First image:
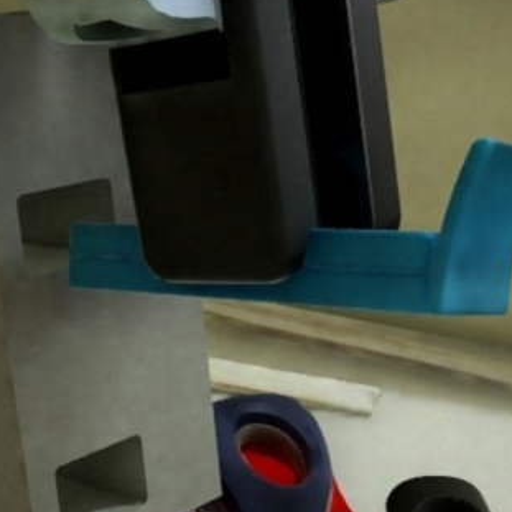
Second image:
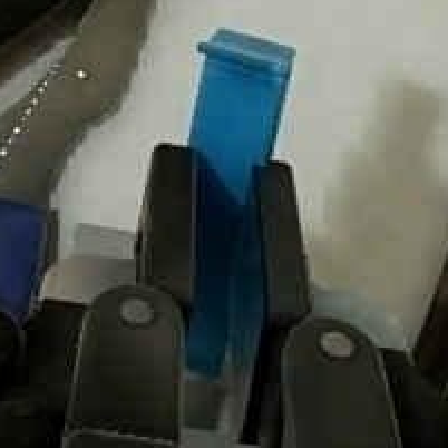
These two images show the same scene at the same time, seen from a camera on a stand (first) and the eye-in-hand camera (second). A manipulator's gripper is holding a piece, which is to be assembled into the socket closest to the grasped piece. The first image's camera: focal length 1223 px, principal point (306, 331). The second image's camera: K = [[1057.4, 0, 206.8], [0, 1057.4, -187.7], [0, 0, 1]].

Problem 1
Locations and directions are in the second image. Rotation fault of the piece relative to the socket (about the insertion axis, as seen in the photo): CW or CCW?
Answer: CW
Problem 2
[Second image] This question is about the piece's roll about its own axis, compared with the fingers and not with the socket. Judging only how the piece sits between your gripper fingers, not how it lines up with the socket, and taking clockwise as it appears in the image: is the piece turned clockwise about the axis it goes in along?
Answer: Yes
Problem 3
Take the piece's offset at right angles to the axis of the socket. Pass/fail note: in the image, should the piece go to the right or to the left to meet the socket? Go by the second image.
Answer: To the right
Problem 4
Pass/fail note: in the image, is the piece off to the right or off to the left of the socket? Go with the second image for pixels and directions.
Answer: Off to the left
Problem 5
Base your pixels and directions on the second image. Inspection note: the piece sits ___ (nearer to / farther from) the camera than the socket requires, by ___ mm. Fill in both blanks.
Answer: Farther from, 3.5 mm
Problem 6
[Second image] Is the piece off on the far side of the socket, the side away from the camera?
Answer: Yes
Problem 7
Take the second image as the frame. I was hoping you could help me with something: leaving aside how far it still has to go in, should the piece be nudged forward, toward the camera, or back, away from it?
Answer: forward
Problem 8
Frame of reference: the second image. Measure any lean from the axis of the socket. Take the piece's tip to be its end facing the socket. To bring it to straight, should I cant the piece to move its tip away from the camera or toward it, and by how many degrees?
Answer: Tip toward the camera, 3.4°
